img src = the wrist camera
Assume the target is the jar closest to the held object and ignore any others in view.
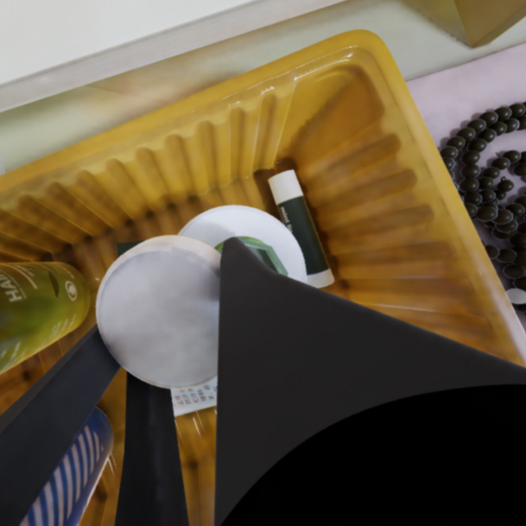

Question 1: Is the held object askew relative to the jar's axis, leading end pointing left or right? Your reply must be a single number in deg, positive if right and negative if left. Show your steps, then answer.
Leading end at (175,302)
10 mm back along its center line: (163,321)
If it were straight, that would be at (170,310)
The difference has a component of 6.7 px left
At about 4.99 px/mm, that's 6.7 / 4.99 = 1.3 mm
Its rear end leans asin(1.3 / 10) = 7° that way, so its leading end points right
Final answer: 7

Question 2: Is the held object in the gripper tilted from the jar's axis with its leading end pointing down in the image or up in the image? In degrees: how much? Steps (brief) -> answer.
Leading end at (175,302)
10 mm back along its center line: (163,321)
If it were straight, that would be at (170,310)
The difference has a component of 11.4 px down in the image
At about 5.13 px/mm, that's 11.4 / 5.13 = 2.2 mm
Its rear end leans asin(2.2 / 10) = 13° that way, so its leading end points up in the image
Final answer: up, 13 degrees

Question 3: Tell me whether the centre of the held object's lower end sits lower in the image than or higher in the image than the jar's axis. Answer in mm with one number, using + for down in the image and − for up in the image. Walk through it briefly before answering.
Leading end at (175,302), jar at (247,278)
Gap along the axis ≈ 28.6 mm
Pushed straight on, it lands at (185,288)
Its miss has a component of 9.8 px down in the image
Scale that way ≈ 3.05 px/mm
Offset = 9.8 / 3.05 = 3.2 mm
Final answer: 3.2
